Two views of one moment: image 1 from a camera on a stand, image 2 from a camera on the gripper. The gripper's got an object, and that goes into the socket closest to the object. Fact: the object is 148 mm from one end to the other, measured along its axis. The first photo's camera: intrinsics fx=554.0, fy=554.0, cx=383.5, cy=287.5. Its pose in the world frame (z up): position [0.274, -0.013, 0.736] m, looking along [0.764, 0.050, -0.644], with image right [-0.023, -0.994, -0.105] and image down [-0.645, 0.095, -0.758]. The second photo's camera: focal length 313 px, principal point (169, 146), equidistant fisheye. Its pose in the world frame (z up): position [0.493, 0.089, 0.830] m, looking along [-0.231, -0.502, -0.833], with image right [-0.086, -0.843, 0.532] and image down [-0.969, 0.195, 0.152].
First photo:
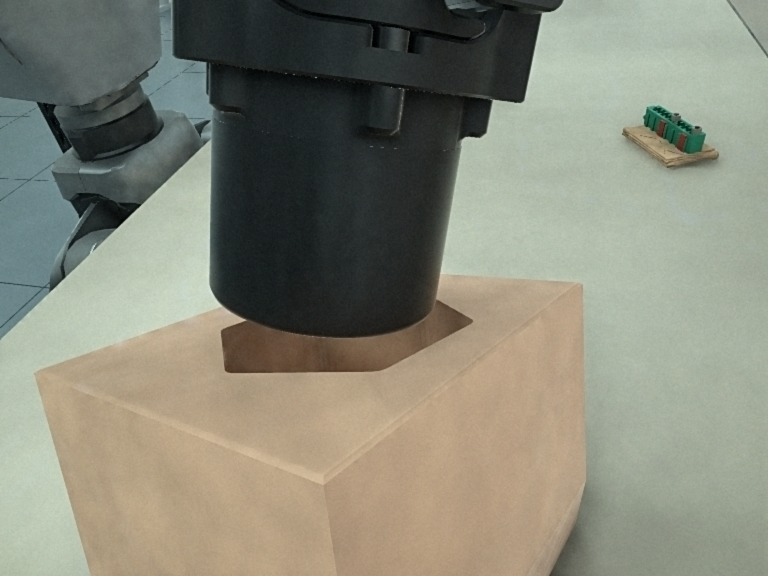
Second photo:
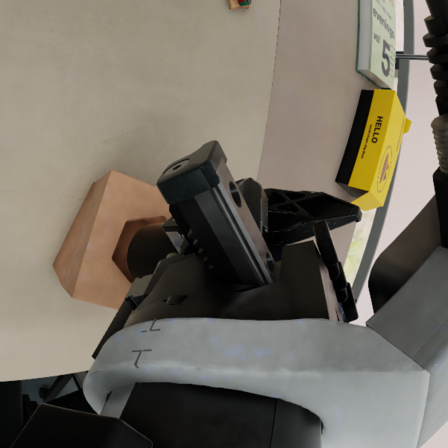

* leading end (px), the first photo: (324, 293)
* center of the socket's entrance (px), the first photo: (340, 325)
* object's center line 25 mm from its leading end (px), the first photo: (335, 181)
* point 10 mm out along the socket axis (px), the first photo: (335, 284)
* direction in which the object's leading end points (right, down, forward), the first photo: [-0.12, 0.93, 0.35]
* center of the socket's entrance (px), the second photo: (150, 252)
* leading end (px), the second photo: (154, 257)
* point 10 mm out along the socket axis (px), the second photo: (156, 252)
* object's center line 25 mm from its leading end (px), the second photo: (177, 259)
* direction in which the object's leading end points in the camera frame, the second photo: [-0.65, 0.23, 0.72]
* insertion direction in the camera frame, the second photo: [-0.44, 0.29, 0.85]
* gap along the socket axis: 0.0088 m
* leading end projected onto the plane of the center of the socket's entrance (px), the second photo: (149, 257)
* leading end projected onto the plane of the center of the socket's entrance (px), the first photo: (329, 330)
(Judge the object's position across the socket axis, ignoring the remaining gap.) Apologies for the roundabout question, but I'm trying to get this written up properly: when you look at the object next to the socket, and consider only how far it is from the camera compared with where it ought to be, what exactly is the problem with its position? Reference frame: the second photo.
It's too close to the camera
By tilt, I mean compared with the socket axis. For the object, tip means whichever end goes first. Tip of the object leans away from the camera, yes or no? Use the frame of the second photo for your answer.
No
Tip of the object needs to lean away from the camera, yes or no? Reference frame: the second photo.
Yes
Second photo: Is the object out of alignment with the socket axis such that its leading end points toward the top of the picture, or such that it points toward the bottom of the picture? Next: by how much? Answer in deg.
0°
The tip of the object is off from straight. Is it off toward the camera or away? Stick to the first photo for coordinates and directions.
away
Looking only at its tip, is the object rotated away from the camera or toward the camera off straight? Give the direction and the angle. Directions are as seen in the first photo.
Away from the camera, 8°
